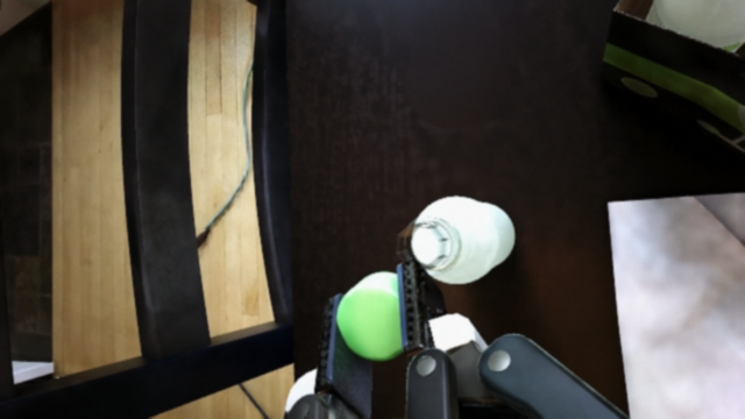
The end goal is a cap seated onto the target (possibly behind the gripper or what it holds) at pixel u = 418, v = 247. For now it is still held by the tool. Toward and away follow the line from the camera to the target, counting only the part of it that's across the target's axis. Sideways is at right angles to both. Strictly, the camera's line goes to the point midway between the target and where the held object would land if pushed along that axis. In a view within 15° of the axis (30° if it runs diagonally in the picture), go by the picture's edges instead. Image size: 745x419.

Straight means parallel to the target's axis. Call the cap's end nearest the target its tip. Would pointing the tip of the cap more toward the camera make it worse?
No
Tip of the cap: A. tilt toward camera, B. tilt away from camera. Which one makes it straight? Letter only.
A
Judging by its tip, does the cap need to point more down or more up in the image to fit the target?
down
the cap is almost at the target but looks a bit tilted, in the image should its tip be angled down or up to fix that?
its tip should be angled down.
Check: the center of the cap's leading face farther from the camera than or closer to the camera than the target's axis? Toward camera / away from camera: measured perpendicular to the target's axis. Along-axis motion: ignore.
Farther
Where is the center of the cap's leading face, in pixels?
(387,306)
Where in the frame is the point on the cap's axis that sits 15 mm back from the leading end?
(375,320)
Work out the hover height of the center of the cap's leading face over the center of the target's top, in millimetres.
30.0 mm
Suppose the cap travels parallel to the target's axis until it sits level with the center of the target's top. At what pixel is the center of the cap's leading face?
(413,293)
